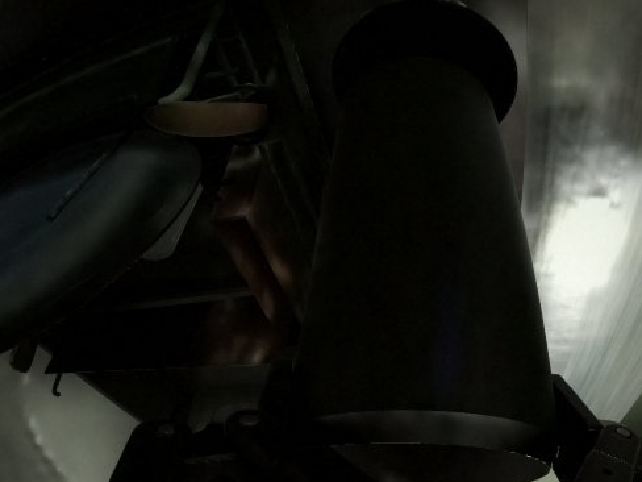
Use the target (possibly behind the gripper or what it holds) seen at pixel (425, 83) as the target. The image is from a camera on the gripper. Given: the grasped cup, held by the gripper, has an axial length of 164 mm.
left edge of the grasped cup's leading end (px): [342, 125]

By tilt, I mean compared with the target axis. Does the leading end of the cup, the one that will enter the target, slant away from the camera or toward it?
toward

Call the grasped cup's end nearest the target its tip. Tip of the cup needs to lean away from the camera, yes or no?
Yes
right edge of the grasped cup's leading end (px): [493, 115]
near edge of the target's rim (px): [414, 3]

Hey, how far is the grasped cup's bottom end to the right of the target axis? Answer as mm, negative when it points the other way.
-6
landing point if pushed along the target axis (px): [416, 108]
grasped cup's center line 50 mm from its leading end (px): [421, 195]
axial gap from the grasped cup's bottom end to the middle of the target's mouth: 10 mm
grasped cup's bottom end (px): [417, 118]

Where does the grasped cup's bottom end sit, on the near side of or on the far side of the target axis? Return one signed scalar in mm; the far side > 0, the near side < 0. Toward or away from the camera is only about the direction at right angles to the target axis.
+14

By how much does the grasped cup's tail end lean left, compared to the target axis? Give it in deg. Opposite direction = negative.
+1

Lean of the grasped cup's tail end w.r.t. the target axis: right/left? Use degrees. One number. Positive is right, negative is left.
-1
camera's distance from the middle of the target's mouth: 24.0 cm
